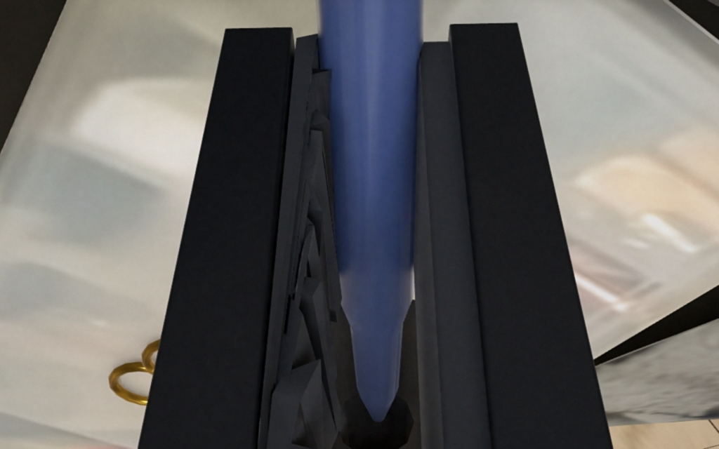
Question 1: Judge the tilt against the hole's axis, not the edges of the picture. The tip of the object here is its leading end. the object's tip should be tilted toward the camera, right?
no

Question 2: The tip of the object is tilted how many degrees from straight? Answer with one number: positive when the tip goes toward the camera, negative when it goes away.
+5°

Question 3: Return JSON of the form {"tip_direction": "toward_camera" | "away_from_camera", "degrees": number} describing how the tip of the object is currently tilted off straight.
{"tip_direction": "toward_camera", "degrees": 5}
